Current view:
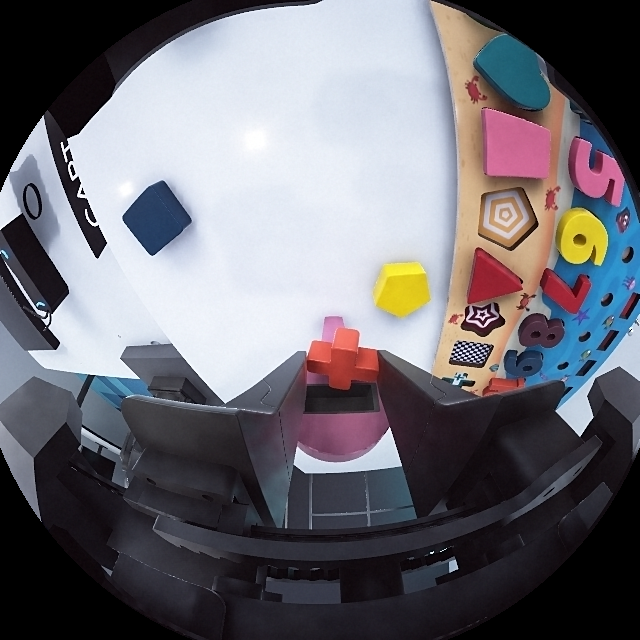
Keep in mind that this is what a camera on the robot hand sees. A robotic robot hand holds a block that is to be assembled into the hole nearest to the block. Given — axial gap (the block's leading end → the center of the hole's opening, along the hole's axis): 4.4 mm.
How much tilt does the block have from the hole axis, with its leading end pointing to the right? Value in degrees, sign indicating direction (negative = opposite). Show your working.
Leading end at (340, 379)
30 mm back along its center line: (345, 342)
If it were straight, that would be at (345, 342)
The difference has a component of 0.3 px to the right
At about 2.37 px/mm, that's 0.3 / 2.37 = 0.1 mm
Its back end leans asin(0.1 / 30) = 0° that way
So: 0
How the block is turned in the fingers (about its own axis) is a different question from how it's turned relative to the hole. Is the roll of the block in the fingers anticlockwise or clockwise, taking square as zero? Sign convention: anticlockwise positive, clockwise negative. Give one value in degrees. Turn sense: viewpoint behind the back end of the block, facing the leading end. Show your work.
Across its leading end, its midline runs from (330, 377) to (350, 381)
Square in the fingers, that would run from (330, 379) to (350, 379)
So it's rolled about 12° clockwise
So: -12
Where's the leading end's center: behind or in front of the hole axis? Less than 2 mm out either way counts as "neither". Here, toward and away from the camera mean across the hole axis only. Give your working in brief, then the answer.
Leading end at (340, 379), hole at (338, 398)
Gap along the axis ≈ 4.4 mm
Pushed straight in, it lands at (339, 383)
Its miss has a component of 14.6 px away from the viewer
Scale that way ≈ 1.65 px/mm
Offset = 14.6 / 1.65 = 8.8 mm
So: Behind
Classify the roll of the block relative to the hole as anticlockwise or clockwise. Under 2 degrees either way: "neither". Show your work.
Across its leading end, its midline runs from (330, 377) to (350, 381)
Matched to the hole, that would run from (330, 379) to (350, 379)
So it's rolled about 12° clockwise
So: Clockwise
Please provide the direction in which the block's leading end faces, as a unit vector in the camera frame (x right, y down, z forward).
[-0.01, 0.71, 0.70]
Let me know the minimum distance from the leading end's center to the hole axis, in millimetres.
8.8 mm
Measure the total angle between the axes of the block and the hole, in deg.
0 degrees
